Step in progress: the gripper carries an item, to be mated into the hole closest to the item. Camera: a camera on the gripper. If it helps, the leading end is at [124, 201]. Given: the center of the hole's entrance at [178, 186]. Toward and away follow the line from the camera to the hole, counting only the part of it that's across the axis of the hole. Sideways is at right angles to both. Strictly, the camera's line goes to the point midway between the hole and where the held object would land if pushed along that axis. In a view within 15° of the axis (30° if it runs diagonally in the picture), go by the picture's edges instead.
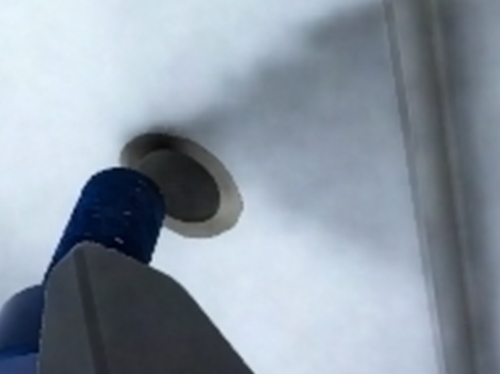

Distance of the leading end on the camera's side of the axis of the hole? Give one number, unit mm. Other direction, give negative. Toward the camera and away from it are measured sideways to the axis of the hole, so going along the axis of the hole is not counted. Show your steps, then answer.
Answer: Leading end at [124, 201], hole at [178, 186]
Gap along the axis ≈ 4.1 mm
Pushed straight in, it lands at [141, 174]
Its miss has a component of 10.9 px away from the camera
Scale that way ≈ 6.99 px/mm
Offset = 10.9 / 6.99 = 1.6 mm
So: -1.6
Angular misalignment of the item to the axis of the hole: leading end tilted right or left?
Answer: left
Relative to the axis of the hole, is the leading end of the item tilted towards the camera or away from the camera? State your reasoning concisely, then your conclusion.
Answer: If it were straight, the item would be seen about 49° from end-on
It's seen about 36° from end-on
Its rear end leans 49 - 36 = 13° towards the camera, so its leading end points away from the camera
So: away
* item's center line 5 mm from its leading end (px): [112, 232]
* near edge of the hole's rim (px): [195, 159]
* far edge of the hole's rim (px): [162, 212]
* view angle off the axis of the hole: 48 degrees
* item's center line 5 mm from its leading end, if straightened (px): [101, 237]
